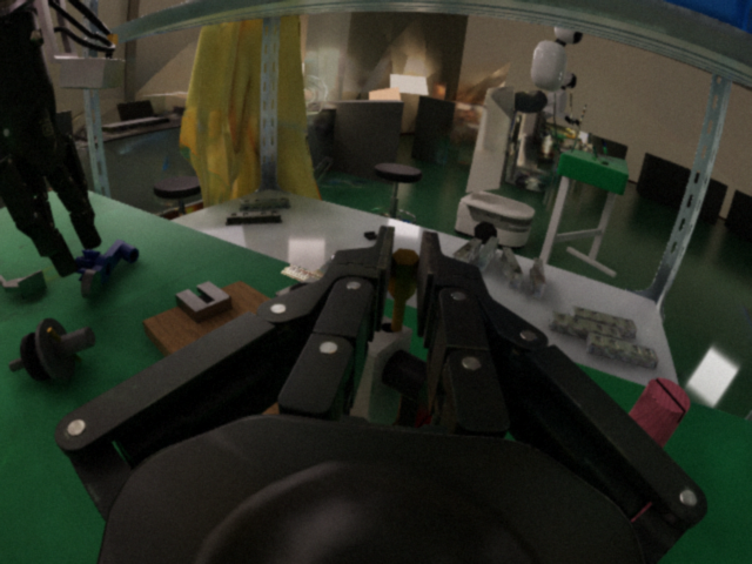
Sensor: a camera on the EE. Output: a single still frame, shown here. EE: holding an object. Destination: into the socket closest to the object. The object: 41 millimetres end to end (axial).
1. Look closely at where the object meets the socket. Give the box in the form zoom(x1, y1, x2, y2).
zoom(350, 260, 470, 380)
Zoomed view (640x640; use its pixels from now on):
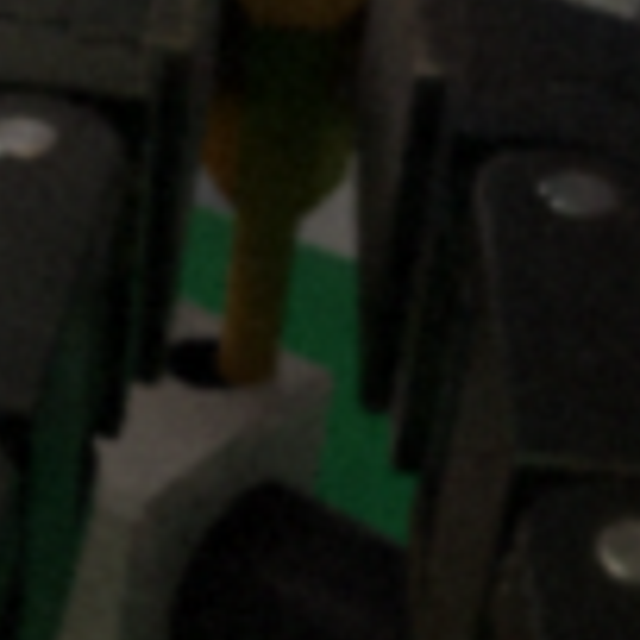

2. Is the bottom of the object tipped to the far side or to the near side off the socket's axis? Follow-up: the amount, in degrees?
14 deg to the far side

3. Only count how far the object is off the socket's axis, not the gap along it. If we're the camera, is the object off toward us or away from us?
toward us

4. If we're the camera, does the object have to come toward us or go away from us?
away from us

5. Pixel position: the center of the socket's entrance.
(208, 363)

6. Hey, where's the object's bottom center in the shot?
(246, 371)

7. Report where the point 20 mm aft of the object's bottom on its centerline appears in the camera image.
(269, 198)

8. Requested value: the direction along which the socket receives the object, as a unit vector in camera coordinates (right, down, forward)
[-0.10, 0.88, 0.47]

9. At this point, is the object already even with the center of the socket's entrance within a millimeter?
yes

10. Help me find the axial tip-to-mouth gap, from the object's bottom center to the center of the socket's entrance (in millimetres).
0.9

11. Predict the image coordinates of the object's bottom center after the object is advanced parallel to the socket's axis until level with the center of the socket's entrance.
(245, 380)
